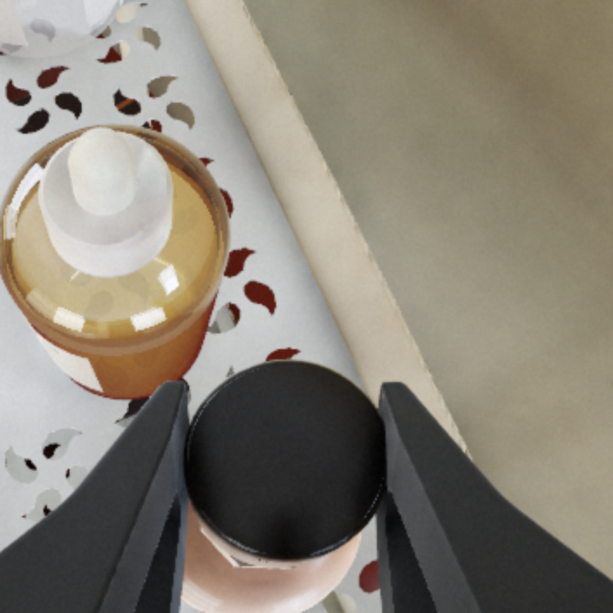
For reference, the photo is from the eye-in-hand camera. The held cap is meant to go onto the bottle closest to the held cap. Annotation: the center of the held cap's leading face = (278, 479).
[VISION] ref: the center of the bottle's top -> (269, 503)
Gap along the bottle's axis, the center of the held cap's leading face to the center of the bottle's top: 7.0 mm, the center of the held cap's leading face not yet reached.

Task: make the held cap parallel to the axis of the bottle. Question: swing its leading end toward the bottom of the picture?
No
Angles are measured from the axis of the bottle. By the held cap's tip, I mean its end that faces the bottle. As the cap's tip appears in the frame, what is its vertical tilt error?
Tip tilted down
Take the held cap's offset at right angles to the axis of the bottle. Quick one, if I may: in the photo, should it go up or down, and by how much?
Down, 3.0 mm
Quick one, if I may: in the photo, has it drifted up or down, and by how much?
Up, 3.0 mm
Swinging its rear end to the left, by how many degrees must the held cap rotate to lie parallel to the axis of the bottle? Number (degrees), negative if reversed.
-6
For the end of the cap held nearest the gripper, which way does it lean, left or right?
left
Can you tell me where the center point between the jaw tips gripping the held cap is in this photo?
(282, 415)
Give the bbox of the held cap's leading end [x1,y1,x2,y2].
[187, 394, 368, 567]
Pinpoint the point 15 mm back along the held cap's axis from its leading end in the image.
(279, 464)
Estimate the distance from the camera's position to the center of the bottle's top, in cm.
13.2 cm
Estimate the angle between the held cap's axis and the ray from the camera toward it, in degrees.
7 degrees
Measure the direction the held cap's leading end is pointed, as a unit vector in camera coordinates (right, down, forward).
[0.02, 0.49, 0.87]
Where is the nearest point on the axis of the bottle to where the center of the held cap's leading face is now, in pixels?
(274, 499)
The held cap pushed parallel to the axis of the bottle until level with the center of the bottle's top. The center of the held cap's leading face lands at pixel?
(273, 484)
